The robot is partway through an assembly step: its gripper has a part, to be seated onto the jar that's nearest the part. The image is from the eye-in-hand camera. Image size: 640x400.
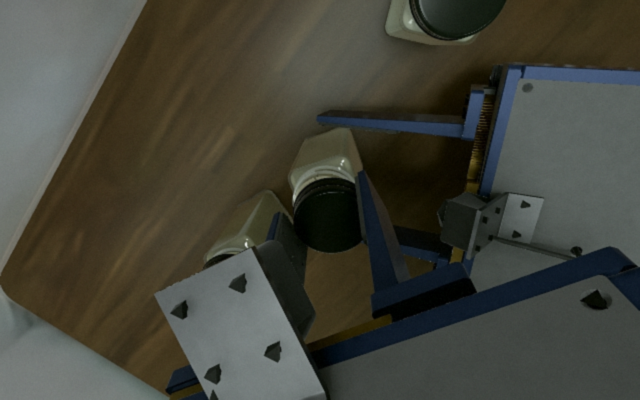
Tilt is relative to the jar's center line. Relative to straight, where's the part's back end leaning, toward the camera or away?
It's leaning away from the camera.
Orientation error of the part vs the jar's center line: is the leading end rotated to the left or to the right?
Left
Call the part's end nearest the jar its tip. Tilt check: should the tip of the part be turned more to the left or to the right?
right
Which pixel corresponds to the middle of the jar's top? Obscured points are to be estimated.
(325, 206)
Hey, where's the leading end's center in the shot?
(331, 210)
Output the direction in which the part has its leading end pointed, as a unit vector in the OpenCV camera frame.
[0.00, -0.52, 0.85]
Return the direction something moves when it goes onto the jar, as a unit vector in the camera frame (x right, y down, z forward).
[0.08, -0.40, 0.91]
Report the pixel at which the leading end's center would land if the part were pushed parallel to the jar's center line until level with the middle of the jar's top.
(332, 206)
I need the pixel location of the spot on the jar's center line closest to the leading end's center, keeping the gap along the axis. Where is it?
(324, 210)
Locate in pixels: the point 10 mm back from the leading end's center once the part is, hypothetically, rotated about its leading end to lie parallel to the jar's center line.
(330, 219)
